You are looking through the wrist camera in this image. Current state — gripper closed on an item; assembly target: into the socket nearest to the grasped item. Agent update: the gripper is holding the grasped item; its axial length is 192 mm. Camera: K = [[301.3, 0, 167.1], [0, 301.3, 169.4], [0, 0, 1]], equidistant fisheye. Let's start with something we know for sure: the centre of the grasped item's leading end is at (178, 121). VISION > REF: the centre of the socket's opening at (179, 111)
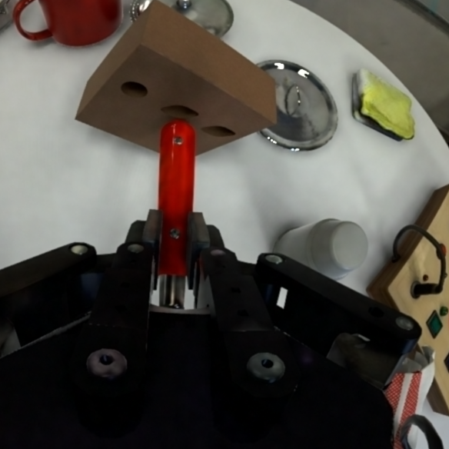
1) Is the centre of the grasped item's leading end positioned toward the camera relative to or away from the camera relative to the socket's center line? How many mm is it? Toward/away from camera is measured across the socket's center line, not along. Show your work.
Leading end at (178, 121), socket at (179, 111)
Gap along the axis ≈ 1.4 mm
Pushed straight in, it lands at (178, 119)
Its miss has a component of 7.9 px away from the camera
Scale that way ≈ 0.9 px/mm
Offset = 7.9 / 0.9 = 8.8 mm
=> away, 8.8 mm

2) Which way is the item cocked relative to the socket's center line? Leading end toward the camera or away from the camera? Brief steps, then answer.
If it were straight, the item would be seen about 60° from end-on
It's seen about 54° from end-on
Its back end leans 60 - 54 = 6° toward the camera, so its leading end points away from the camera
=> away
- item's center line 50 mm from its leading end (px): (175, 203)
